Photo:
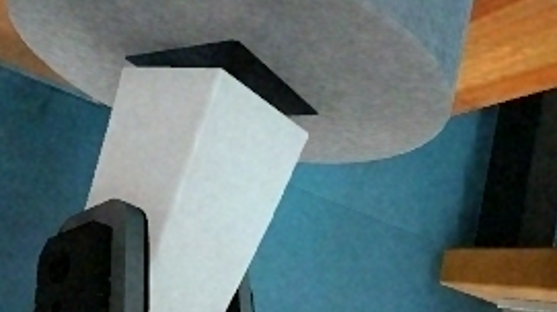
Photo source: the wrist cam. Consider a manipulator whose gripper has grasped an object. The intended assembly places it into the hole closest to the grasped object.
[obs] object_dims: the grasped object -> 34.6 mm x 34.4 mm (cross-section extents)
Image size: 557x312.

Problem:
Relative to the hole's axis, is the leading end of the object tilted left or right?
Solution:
right
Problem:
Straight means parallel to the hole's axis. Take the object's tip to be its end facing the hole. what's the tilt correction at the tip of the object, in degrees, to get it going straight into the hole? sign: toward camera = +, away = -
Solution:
-5.8°
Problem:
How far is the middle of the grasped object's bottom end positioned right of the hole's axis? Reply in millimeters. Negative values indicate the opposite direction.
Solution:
0
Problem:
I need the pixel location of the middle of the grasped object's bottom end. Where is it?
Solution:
[216, 99]
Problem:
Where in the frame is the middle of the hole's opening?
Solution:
[222, 86]
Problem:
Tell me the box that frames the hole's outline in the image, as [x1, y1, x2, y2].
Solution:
[121, 39, 321, 119]
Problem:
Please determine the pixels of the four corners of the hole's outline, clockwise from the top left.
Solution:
[121, 56], [236, 39], [321, 114], [212, 119]
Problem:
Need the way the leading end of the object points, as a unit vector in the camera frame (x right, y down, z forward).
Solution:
[0.33, -0.94, 0.08]
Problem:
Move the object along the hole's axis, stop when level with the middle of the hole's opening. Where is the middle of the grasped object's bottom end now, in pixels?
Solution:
[220, 85]
